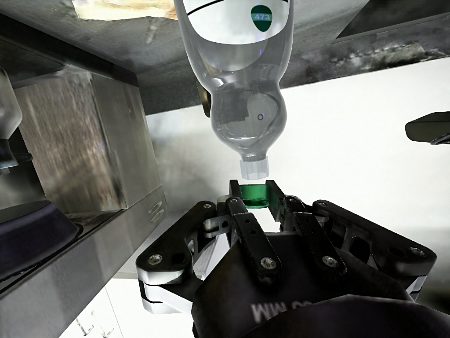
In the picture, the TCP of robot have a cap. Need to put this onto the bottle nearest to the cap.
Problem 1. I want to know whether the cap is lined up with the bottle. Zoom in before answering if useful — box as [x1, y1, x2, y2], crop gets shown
[200, 140, 300, 240]
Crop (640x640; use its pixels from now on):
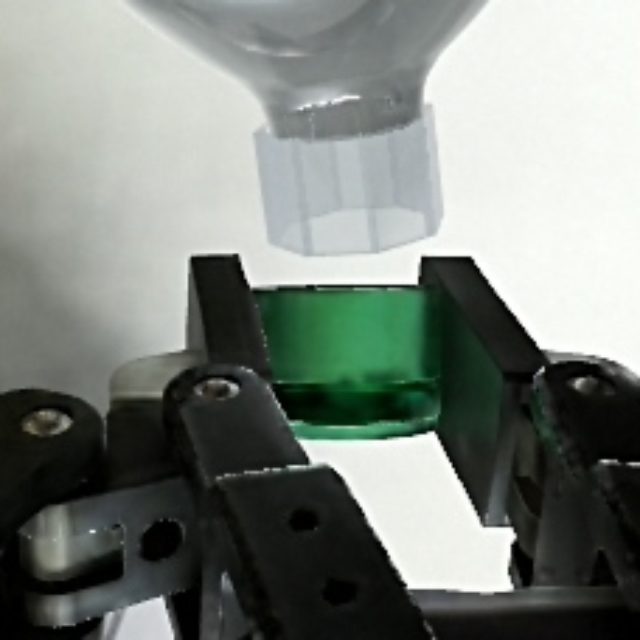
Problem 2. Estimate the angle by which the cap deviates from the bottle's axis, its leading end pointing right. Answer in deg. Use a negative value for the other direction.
6
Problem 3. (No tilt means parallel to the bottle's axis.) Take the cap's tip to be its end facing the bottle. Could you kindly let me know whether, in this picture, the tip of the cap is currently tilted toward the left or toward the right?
The tip is tilted toward the right.
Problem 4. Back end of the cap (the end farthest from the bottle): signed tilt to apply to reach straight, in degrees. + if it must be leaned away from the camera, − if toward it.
18°
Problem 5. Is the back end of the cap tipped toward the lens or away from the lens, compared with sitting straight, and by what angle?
Toward the lens, 18°
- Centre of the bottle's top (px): x=356, y=229
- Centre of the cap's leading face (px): x=332, y=286
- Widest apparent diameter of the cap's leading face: 213 px
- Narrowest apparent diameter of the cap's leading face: 4 px
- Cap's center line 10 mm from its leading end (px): x=333, y=356
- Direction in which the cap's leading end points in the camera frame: [-0.01, -1.00, 0.07]
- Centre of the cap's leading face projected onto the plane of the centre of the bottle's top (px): x=325, y=232
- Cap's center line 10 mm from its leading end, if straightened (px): x=340, y=351
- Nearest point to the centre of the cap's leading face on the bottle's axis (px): x=362, y=283
